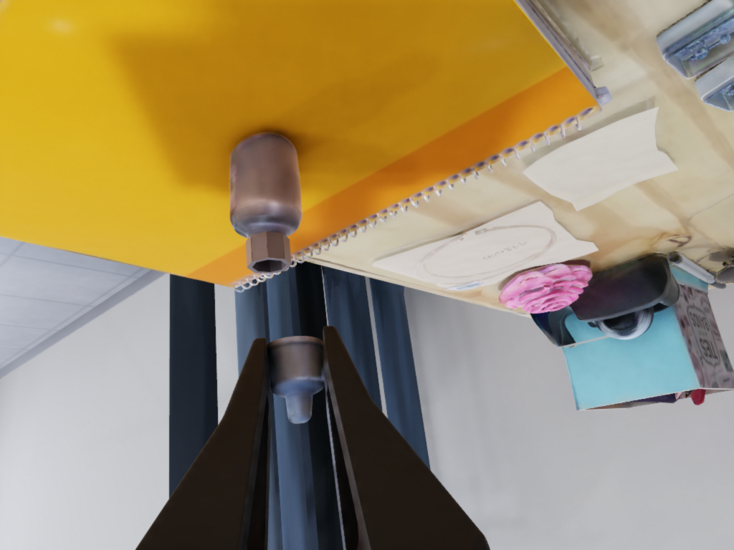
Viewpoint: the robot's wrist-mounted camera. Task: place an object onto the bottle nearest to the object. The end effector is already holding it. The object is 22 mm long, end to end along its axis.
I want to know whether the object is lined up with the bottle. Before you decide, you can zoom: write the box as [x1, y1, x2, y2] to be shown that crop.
[170, 240, 410, 480]
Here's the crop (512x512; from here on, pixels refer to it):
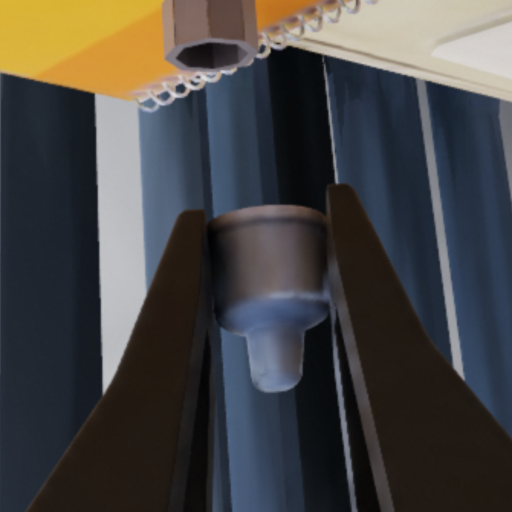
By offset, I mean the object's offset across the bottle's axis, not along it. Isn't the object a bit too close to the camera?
No
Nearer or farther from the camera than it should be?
farther
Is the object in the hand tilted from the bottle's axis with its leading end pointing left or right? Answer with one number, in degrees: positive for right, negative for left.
1
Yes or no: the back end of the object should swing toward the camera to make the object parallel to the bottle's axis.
no
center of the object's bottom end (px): [266, 226]
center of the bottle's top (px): [212, 56]
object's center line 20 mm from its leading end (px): [276, 372]
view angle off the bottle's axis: 68 degrees
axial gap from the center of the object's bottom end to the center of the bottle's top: 23.0 mm
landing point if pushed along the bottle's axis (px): [253, 70]
